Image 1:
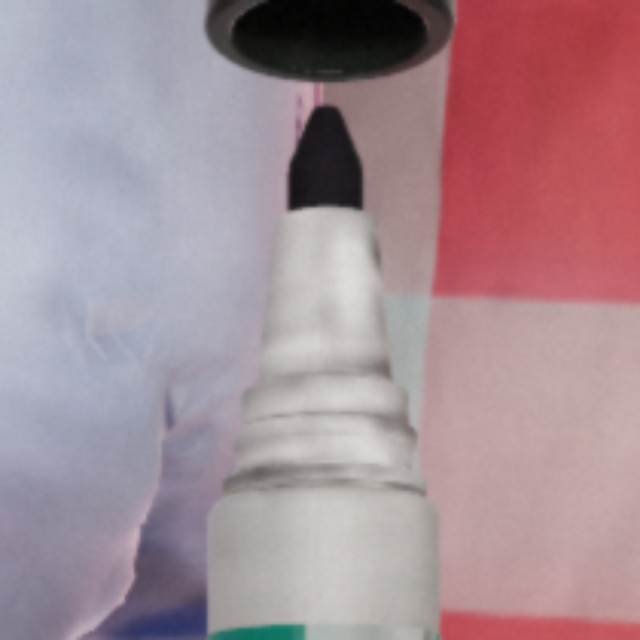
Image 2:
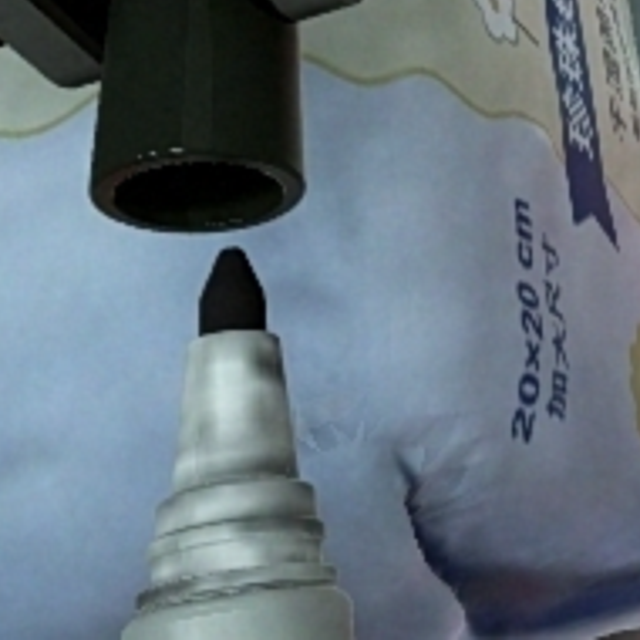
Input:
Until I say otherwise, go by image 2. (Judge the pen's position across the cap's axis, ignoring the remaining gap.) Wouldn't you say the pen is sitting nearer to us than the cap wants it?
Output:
No

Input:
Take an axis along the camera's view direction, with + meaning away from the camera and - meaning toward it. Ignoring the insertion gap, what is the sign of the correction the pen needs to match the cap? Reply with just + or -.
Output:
-

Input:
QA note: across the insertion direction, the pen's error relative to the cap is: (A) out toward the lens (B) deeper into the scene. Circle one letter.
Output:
B

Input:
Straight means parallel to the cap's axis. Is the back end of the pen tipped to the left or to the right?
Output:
right

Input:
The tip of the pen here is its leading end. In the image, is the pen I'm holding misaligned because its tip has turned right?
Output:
No

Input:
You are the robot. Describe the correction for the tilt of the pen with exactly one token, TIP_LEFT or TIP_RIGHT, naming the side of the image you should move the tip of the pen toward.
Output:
TIP_RIGHT

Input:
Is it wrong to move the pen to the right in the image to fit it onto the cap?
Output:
Yes

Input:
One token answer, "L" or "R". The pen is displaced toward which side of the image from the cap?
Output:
R
